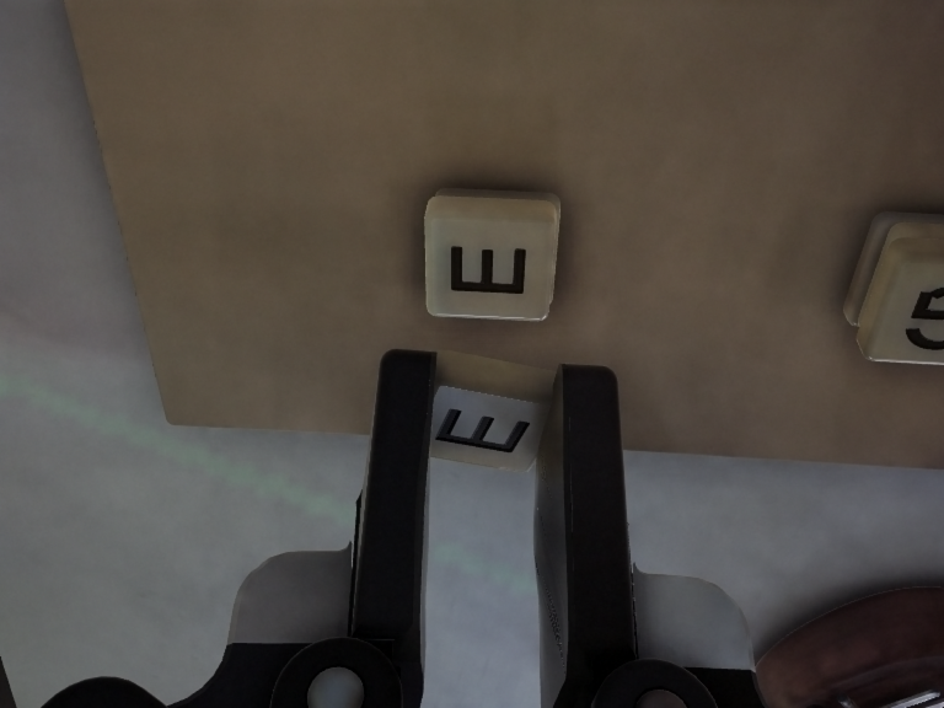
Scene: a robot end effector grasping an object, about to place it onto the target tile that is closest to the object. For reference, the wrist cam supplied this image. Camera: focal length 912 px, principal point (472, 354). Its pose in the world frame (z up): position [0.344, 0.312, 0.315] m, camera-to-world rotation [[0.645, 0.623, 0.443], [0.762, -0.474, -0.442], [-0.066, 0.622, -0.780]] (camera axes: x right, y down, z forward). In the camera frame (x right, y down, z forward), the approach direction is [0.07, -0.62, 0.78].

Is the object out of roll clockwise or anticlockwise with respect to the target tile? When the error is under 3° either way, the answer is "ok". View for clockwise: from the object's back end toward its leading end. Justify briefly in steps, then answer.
Across its leading end, its midline runs from (417, 387) to (550, 412)
Matched to the target tile, that would run from (415, 398) to (555, 402)
So it's rolled about 16° clockwise
So: clockwise
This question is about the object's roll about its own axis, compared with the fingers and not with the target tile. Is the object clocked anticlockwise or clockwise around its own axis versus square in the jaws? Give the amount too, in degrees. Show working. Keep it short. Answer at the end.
Across its leading end, its midline runs from (417, 387) to (550, 412)
Square in the fingers, that would run from (415, 395) to (554, 404)
So it's rolled about 12° clockwise
So: clockwise, 12°
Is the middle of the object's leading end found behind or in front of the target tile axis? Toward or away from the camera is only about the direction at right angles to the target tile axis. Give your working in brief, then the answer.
Leading end at (485, 400), target tile at (488, 270)
Gap along the axis ≈ 20.7 mm
Pushed straight on, it lands at (492, 312)
Its miss has a component of 41.7 px away from the viewer
Scale that way ≈ 5.38 px/mm
Offset = 41.7 / 5.38 = 7.8 mm
So: behind
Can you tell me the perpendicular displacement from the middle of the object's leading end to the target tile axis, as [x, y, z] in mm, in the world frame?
[-6.4, 4.5, 0.0]
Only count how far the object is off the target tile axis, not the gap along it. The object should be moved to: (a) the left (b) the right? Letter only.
a
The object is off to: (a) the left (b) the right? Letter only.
b
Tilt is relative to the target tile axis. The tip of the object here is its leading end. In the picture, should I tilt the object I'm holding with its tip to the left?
No
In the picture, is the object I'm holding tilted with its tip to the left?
Yes
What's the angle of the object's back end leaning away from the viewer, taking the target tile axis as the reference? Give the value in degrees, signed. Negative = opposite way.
14
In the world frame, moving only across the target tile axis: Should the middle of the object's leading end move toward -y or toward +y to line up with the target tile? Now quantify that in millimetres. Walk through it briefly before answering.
Move to the right ≈ -1.2 mm, along [0.69, 0.72, 0.00]
Move away from the viewer ≈ -7.8 mm, along [0.72, -0.69, 0.00]
y: -1.2 × 0.72 + -7.8 × -0.69 = 4.5 mm
So: +y, 4.5 mm
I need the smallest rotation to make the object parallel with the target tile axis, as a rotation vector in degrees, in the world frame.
[-7, -12, 0]
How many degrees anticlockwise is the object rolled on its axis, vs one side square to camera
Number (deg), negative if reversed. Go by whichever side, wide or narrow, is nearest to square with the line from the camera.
-16
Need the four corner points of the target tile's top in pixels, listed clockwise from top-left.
(422, 210), (557, 217), (548, 325), (425, 319)
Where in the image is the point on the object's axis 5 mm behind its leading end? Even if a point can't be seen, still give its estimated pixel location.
(484, 430)
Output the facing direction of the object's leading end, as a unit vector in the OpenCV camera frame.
[0.03, -0.79, 0.61]
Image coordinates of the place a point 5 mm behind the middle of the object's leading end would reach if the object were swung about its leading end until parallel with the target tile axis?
(483, 425)
